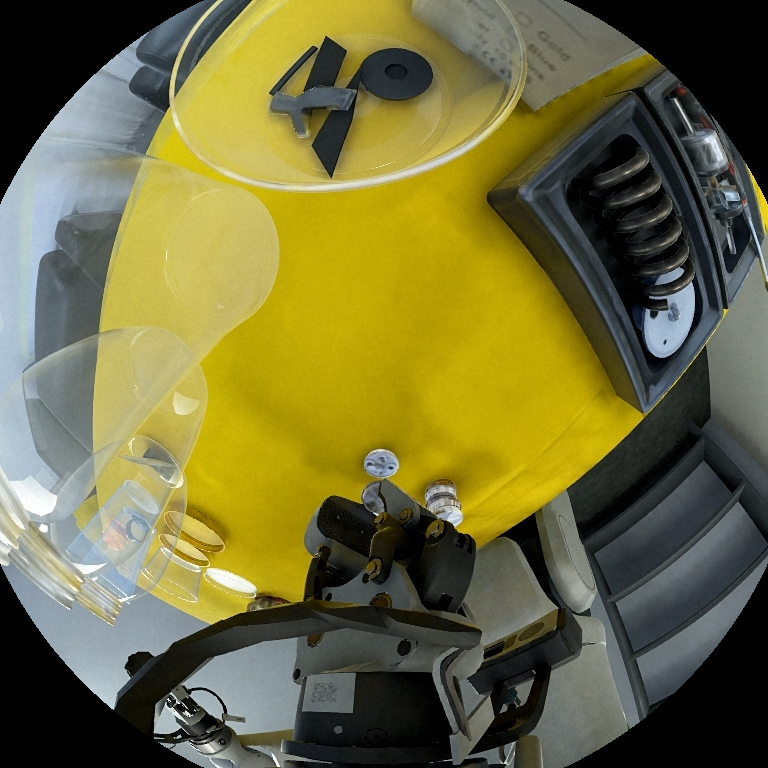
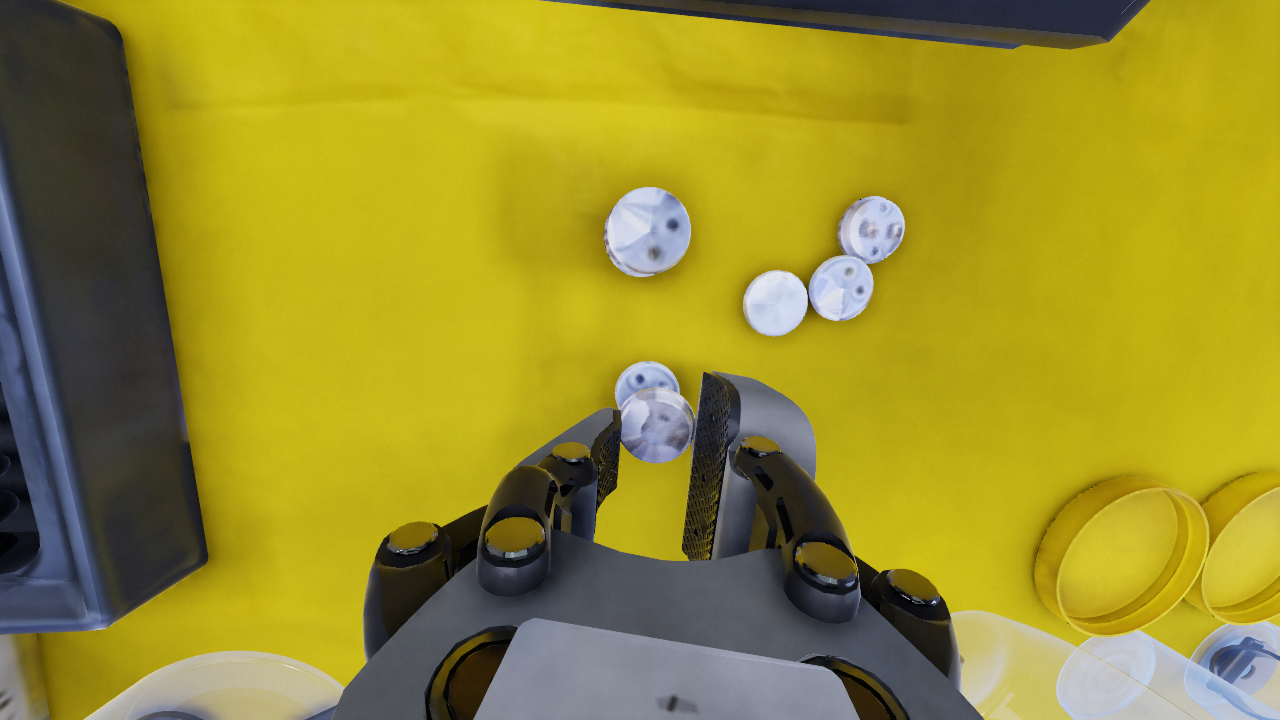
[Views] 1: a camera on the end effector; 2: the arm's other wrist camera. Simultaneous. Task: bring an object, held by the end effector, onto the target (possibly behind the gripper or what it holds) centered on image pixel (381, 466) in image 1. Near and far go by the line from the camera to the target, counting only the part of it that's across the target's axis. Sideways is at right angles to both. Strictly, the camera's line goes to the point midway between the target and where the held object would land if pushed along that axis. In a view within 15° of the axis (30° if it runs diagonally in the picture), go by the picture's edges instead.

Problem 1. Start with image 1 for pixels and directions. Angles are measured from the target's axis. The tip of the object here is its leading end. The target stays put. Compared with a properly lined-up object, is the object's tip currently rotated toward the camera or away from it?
The tip is rotated 10° away from the camera.

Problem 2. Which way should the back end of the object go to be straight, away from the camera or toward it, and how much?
Away from the camera, 10 degrees.

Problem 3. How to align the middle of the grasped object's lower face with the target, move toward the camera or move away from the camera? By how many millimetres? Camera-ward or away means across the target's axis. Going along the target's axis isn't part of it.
away, 1.5 mm
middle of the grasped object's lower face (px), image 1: (381, 495)
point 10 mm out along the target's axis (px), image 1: (381, 476)
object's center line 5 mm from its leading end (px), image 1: (381, 499)
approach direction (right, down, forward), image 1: [0.00, -0.48, 0.88]
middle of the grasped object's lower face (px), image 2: (656, 422)
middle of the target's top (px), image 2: (647, 394)
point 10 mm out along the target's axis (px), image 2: (651, 402)
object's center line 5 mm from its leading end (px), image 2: (656, 429)
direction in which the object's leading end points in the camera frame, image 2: [0.03, -0.31, 0.95]
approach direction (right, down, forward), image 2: [-0.12, -0.22, 0.97]
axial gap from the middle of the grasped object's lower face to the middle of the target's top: 29.0 mm
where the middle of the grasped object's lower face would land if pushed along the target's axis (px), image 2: (644, 396)
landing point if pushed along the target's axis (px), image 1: (381, 464)
